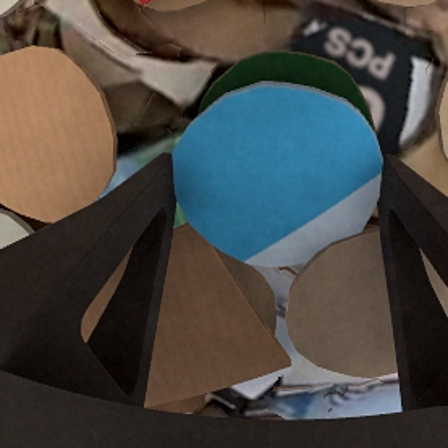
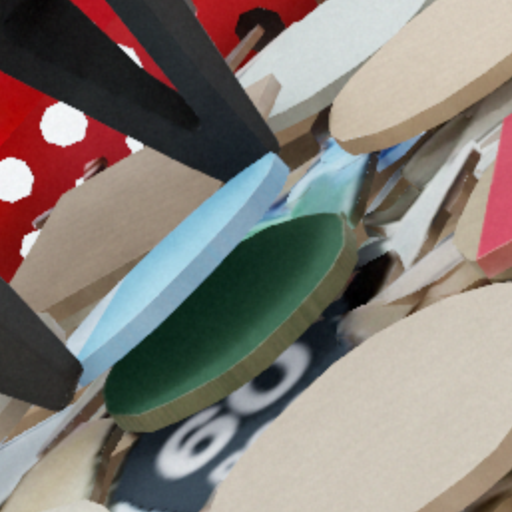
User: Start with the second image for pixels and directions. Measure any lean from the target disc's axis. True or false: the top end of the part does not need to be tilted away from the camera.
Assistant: True
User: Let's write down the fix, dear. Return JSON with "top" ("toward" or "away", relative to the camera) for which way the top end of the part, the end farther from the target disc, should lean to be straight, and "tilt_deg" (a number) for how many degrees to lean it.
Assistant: {"top": "toward", "tilt_deg": 10}
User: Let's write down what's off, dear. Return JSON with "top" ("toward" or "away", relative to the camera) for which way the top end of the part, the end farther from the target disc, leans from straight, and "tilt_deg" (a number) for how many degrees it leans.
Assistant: {"top": "away", "tilt_deg": 10}
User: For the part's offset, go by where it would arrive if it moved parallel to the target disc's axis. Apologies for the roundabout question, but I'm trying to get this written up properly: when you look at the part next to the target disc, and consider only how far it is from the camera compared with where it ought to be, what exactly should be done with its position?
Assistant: Move it closer to the camera
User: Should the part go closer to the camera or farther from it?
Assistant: Closer
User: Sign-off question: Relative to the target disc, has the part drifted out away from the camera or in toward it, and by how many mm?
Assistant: Out away from the camera, 9 mm
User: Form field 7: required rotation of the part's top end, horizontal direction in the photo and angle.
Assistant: Right, 6°
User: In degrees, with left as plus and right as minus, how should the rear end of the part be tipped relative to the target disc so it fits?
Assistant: -6°
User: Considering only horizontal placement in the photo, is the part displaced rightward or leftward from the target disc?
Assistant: It's displaced leftward.
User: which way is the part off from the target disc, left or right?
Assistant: left
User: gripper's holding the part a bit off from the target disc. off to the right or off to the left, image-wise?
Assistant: to the left
